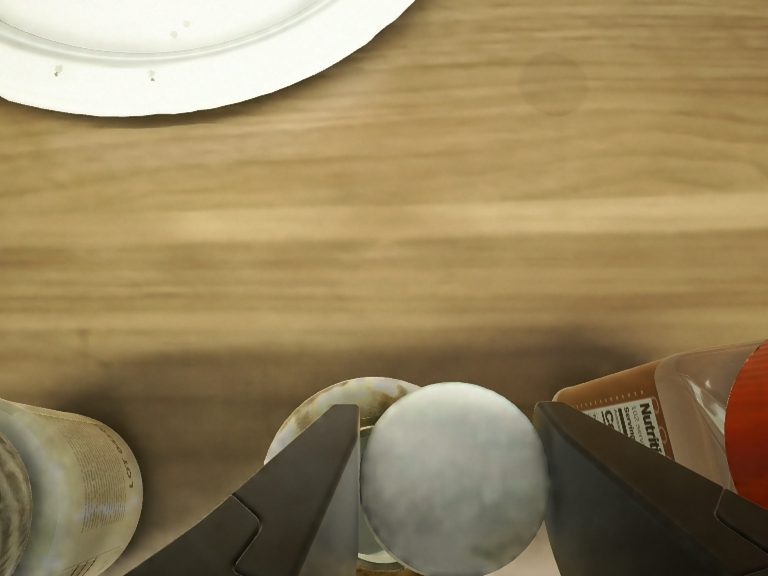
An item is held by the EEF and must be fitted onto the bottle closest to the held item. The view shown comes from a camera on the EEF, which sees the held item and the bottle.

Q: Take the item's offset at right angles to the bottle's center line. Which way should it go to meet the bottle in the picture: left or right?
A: Left

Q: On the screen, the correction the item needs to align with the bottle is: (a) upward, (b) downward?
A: (b) downward

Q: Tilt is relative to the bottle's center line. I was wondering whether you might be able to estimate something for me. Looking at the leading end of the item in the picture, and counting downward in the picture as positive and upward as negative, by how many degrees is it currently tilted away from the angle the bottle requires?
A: +5.1°

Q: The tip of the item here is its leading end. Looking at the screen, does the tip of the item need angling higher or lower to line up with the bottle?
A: Higher

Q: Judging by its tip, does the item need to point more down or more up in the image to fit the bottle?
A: up

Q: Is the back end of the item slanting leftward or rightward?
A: It slants leftward.

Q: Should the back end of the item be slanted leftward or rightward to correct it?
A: It should be slanted rightward.

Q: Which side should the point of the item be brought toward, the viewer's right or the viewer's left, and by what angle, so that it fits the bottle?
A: The viewer's left, 4.4°
